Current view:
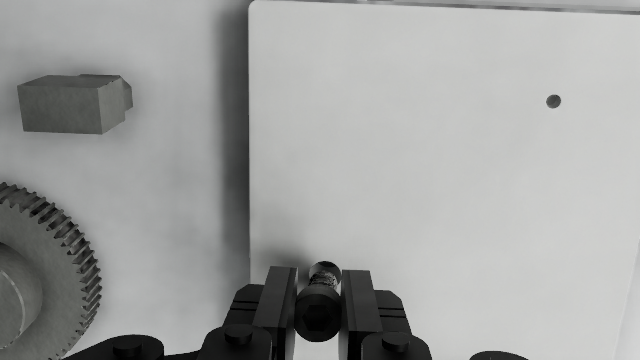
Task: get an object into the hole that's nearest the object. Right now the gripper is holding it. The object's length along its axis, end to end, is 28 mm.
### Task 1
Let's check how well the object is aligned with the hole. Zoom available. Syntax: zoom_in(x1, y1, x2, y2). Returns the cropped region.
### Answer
zoom_in(230, 210, 380, 360)
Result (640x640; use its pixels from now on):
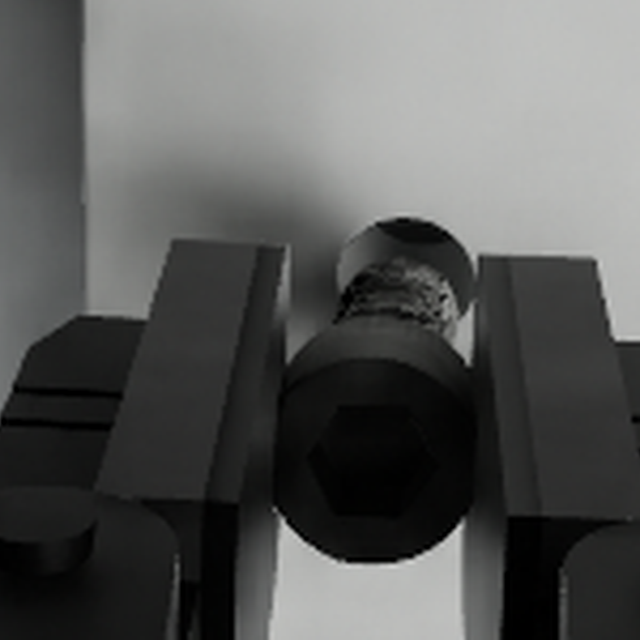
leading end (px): (398, 314)
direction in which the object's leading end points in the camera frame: [0.06, -0.13, 0.99]
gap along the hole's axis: 1 mm
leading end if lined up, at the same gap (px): (404, 288)
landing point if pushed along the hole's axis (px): (399, 306)

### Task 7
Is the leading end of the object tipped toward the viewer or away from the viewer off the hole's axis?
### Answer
away

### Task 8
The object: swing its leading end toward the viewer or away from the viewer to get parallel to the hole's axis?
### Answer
toward

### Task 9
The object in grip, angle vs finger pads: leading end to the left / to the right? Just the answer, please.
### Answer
right

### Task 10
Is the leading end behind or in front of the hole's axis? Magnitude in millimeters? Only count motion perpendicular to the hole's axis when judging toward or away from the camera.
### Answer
behind, 2 mm
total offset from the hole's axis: 2 mm
